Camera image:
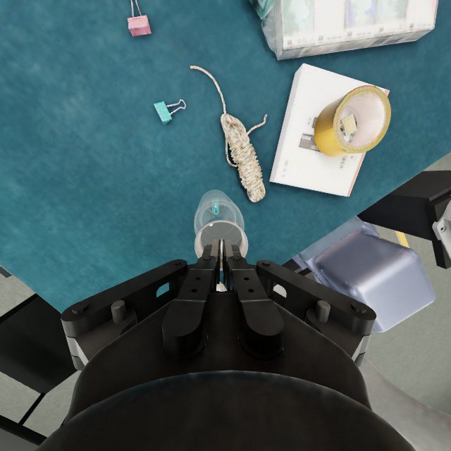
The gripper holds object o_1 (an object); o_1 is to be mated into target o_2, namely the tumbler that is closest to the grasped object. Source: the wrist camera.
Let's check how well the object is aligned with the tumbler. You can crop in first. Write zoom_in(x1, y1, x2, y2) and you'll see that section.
zoom_in(170, 180, 270, 280)
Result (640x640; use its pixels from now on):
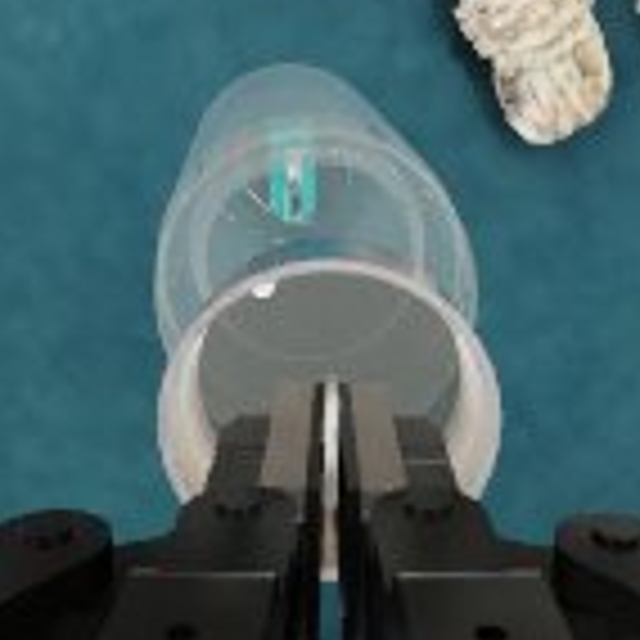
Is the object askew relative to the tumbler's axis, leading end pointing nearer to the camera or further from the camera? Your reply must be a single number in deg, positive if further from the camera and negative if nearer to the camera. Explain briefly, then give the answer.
Leading end at [329, 376]
30 mm back along its center line: [330, 449]
If it were straight, that would be at [343, 450]
The difference has a component of 3.1 px nearer to the camera
At about 6.62 px/mm, that's 3.1 / 6.62 = 0.5 mm
Its back end leans asin(0.5 / 30) = 1° that way, so its leading end points further from the camera
Answer: 1
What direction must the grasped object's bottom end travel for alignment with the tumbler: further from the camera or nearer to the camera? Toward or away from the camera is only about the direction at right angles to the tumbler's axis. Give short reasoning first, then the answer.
Leading end at [329, 376], tumbler at [319, 305]
Gap along the axis ≈ 30.1 mm
Pushed straight in, it lands at [319, 323]
Its miss has a component of 17.5 px further from the camera
Scale that way ≈ 5.01 px/mm
Offset = 17.5 / 5.01 = 3.5 mm
Answer: nearer
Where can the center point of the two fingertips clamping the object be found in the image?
[331, 467]
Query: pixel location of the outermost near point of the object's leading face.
[302, 238]
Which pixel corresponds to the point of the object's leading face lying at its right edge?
[471, 351]
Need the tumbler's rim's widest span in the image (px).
286
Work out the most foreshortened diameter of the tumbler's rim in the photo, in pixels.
269
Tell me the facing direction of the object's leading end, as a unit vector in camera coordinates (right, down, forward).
[-0.03, -0.26, 0.96]
